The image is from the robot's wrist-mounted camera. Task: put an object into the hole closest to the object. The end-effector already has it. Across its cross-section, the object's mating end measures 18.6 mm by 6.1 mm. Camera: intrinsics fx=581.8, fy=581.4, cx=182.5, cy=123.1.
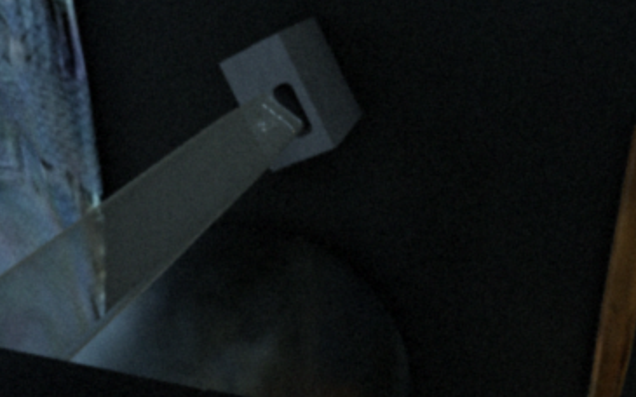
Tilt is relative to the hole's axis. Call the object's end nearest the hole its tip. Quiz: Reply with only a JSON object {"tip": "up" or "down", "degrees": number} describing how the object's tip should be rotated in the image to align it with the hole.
{"tip": "up", "degrees": 4}
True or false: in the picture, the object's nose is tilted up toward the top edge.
False
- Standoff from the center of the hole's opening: 8.8 mm
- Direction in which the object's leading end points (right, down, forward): [0.41, -0.23, 0.88]
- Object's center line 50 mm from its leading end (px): (229, 153)
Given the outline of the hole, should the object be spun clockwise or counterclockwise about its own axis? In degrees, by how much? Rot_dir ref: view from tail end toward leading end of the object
Clockwise, 27°
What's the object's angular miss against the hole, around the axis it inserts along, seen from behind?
27 degrees counterclockwise
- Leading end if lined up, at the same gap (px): (284, 117)
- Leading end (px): (280, 112)
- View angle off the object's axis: 20°
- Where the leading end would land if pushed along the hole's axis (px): (289, 105)
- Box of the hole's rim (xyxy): [273, 82, 312, 137]
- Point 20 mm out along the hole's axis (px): (272, 126)
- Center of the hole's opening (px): (292, 110)
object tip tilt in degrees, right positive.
-4
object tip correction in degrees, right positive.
4
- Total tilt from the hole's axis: 5°
